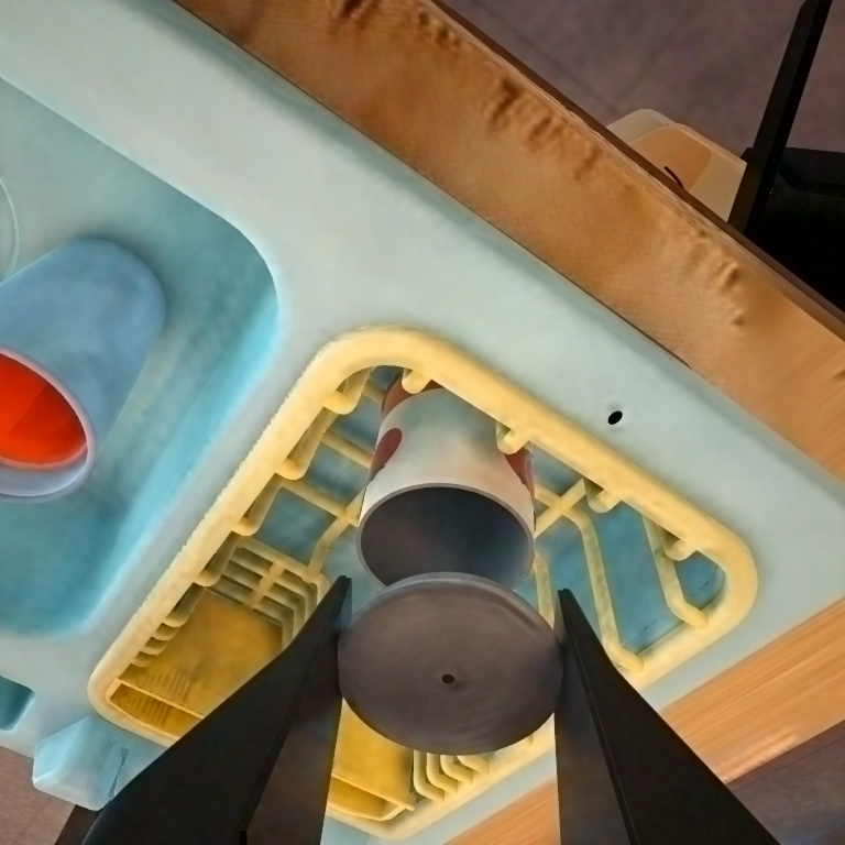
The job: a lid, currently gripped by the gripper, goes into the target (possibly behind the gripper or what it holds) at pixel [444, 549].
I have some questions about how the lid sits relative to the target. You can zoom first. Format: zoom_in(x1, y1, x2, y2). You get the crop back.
zoom_in(230, 345, 730, 845)
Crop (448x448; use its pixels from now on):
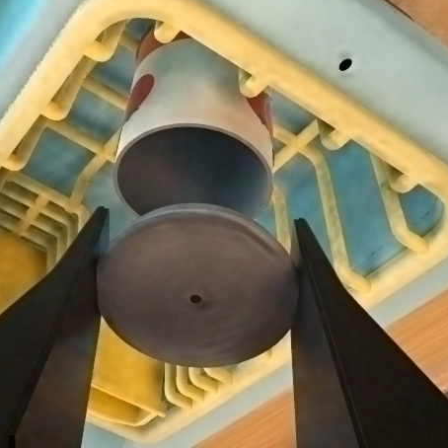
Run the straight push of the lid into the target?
No. Tilt the lid's back end 9° to the far side, pivoting on its leading end. Shift the lid 3 mm left and 7 mm to the far side. Then guide it straight in.
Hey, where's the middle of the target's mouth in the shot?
x=192, y=183
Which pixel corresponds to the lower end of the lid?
x=197, y=273
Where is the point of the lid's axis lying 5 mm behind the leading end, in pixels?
x=196, y=289
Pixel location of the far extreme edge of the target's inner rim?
x=188, y=233
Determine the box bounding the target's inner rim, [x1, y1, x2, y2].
[117, 125, 269, 233]
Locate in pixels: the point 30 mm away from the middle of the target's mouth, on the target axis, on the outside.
x=184, y=272
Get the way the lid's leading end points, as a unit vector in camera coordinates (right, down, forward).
[0.08, -0.46, 0.88]
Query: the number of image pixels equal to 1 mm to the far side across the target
2.6
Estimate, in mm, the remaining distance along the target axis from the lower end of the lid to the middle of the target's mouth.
35 mm
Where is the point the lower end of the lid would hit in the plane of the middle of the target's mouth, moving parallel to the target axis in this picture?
x=204, y=166
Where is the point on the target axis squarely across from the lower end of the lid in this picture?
x=183, y=290
